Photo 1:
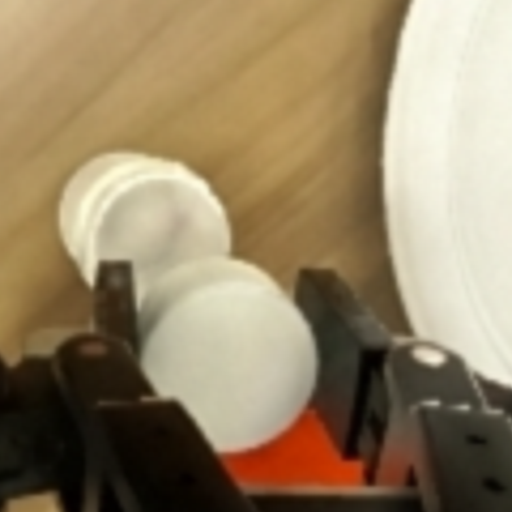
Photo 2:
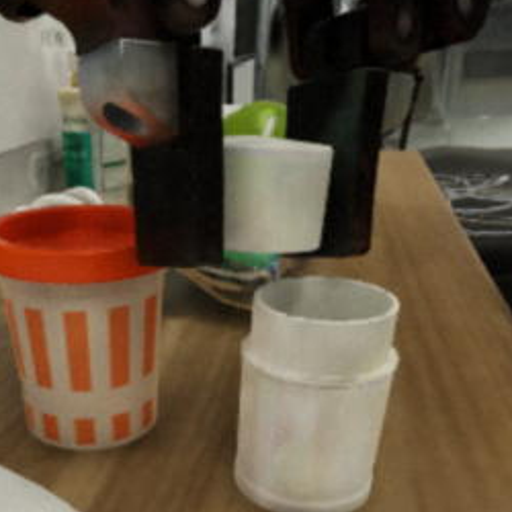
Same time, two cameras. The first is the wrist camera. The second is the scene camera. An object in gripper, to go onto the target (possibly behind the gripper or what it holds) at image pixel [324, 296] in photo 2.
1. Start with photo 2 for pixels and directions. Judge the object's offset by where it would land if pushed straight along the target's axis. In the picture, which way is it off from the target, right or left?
left

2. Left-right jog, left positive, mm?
-18.2 mm

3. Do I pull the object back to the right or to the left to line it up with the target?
right

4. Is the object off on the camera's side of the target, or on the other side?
the other side

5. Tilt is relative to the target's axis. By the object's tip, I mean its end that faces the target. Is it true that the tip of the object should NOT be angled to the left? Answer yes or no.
yes

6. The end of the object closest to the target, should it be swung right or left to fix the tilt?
It should be swung right.

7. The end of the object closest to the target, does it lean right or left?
It leans left.

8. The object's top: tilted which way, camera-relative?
Away from the camera.

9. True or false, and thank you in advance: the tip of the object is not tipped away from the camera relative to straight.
True
